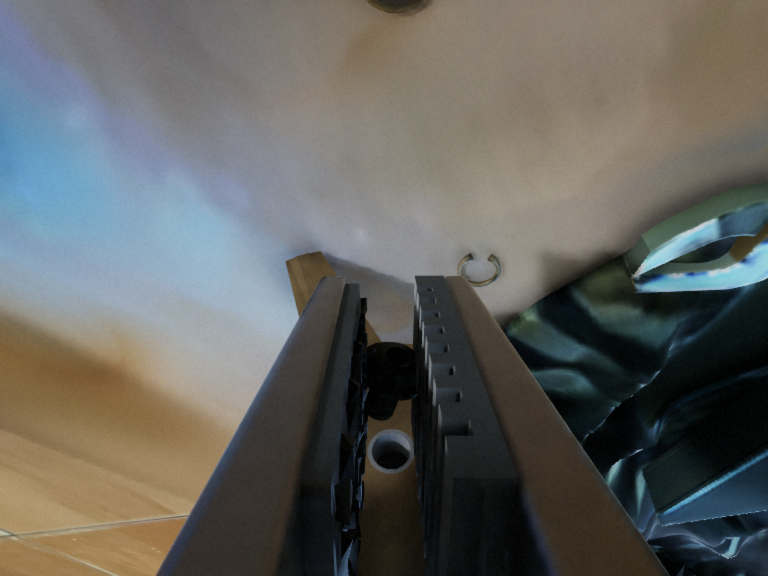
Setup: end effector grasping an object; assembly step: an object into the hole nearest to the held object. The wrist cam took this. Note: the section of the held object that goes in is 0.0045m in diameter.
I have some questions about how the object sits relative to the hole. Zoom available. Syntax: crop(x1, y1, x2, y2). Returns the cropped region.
crop(280, 310, 510, 540)
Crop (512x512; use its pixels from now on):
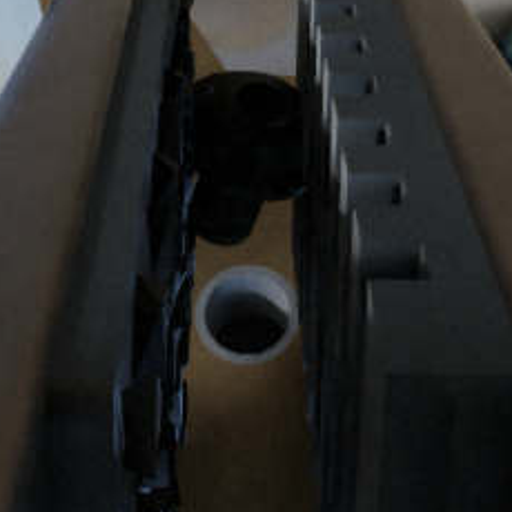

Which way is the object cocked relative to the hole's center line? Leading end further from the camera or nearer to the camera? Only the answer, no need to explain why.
Nearer

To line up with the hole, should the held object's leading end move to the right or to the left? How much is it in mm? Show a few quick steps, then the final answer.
Leading end at (218, 221), hole at (247, 312)
Gap along the axis ≈ 15.9 mm
Pushed straight in, it lands at (232, 334)
Its miss has a component of 17.2 px to the left
Scale that way ≈ 12.83 px/mm
Offset = 17.2 / 12.83 = 1.3 mm
=> 1.3 mm right

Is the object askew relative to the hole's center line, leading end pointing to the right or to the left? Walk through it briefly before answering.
Leading end at (218, 221)
10 mm back along its center line: (258, 119)
If it were straight, that would be at (207, 130)
The difference has a component of 52.0 px to the right
At about 16.42 px/mm, that's 52.0 / 16.42 = 3.2 mm
Its tail end leans asin(3.2 / 10) = 19° that way, so its leading end points to the left
=> Left

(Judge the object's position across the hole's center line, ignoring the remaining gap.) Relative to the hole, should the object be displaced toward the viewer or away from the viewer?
Away from the viewer

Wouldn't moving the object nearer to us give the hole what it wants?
No

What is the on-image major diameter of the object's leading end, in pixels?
68

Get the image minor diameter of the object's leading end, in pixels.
53

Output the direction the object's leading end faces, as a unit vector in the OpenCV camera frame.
[-0.25, 0.78, 0.58]

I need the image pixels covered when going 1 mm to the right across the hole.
12.7
